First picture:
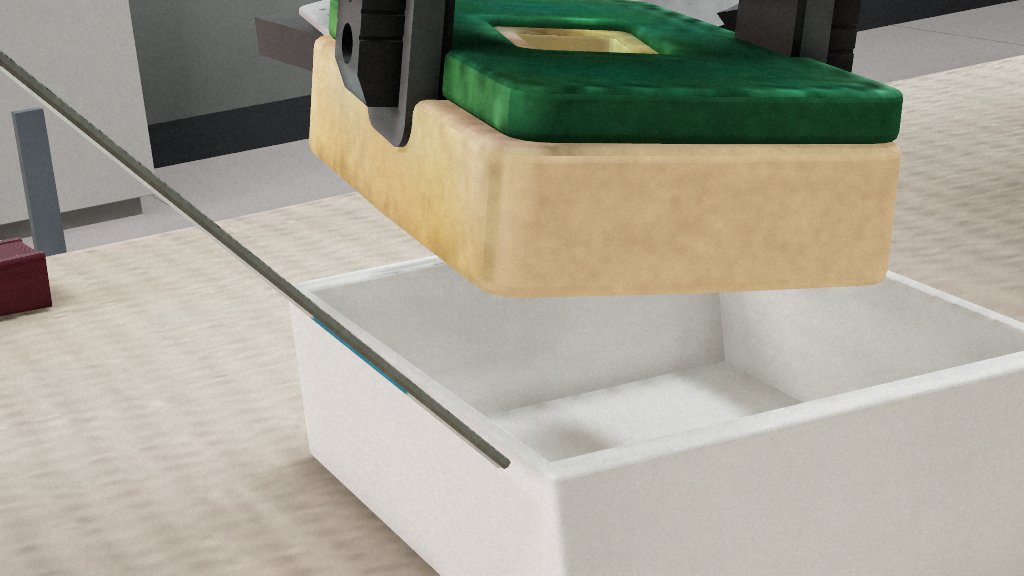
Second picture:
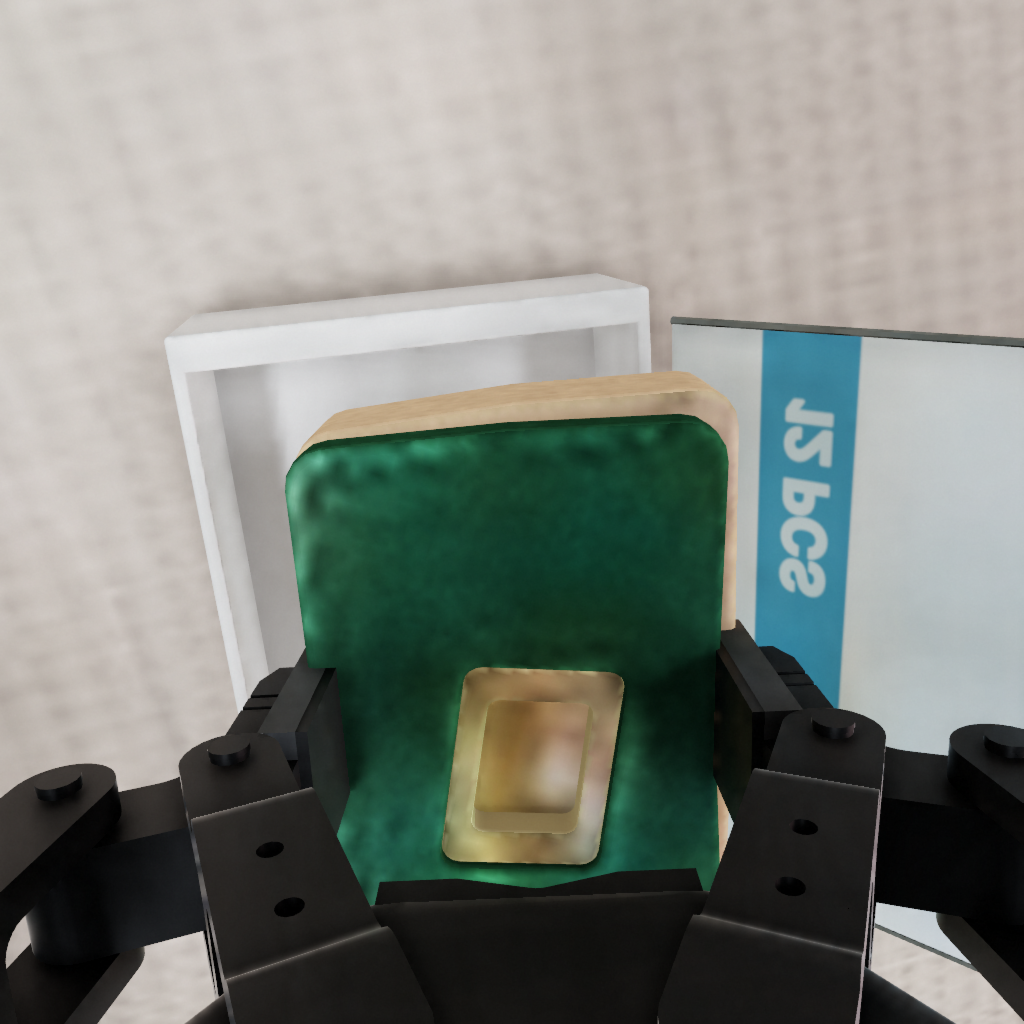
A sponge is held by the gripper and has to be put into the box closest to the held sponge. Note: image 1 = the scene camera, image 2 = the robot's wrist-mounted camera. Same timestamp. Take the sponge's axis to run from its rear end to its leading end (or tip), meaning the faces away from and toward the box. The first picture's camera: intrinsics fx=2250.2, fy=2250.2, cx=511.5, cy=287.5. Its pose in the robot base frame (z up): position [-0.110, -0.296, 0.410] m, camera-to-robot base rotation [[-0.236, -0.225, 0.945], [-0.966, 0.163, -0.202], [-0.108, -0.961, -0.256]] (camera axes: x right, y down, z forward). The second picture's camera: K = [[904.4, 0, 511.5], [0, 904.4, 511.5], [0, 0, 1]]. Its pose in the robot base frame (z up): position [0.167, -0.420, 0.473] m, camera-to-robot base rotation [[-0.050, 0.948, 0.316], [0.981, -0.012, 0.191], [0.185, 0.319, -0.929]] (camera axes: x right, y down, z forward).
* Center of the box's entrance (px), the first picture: (641, 311)
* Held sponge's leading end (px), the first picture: (574, 212)
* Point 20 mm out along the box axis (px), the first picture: (630, 199)
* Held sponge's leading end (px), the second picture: (521, 677)
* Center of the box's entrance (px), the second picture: (453, 641)
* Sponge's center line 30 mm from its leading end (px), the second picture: (525, 766)
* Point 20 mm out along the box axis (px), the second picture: (466, 689)
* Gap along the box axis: 19.8 mm
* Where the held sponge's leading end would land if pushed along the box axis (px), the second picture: (503, 631)
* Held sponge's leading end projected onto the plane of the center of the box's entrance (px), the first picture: (586, 323)
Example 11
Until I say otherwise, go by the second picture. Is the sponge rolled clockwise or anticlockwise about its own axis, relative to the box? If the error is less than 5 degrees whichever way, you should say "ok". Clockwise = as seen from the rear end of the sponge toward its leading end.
ok
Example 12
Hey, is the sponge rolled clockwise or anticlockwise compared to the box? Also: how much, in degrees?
Clockwise, 1 degree
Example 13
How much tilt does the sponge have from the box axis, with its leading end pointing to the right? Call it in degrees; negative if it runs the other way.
9
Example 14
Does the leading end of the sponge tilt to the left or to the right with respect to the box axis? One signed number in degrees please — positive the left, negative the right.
-9
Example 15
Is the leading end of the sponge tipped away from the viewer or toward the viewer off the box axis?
Away
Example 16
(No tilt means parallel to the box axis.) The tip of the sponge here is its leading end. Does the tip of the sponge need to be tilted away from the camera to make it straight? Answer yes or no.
no
